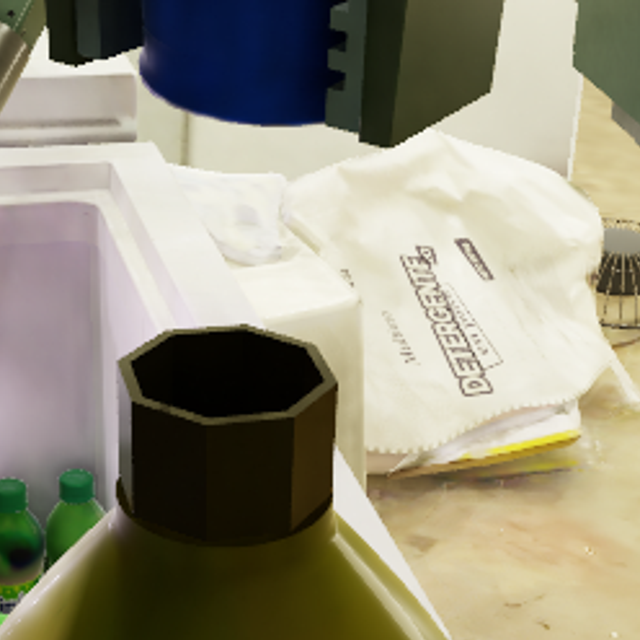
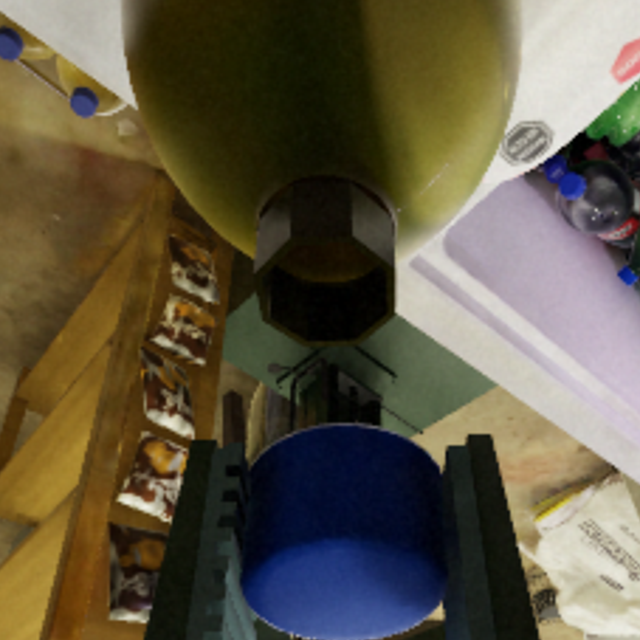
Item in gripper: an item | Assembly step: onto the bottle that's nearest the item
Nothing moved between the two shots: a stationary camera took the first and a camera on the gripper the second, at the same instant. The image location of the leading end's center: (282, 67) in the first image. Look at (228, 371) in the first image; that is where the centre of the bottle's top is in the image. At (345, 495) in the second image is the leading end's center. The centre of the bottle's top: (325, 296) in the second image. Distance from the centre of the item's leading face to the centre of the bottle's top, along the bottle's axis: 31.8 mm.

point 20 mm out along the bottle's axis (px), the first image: (231, 206)
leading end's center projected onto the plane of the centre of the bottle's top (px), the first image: (274, 325)
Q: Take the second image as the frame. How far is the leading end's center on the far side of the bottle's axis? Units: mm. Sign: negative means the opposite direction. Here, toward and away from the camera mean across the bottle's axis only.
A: 13
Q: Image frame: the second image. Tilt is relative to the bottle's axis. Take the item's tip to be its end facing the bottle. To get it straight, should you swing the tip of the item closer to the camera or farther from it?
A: closer
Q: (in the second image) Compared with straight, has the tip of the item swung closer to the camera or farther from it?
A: farther
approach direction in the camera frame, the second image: [-0.05, -0.80, 0.59]
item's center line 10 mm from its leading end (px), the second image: (345, 546)
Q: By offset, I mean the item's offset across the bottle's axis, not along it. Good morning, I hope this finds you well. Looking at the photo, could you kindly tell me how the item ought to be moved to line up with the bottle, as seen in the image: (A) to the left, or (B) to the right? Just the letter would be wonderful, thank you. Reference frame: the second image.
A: A
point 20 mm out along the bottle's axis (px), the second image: (325, 382)
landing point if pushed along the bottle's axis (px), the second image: (342, 352)
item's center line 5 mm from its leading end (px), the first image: (281, 24)
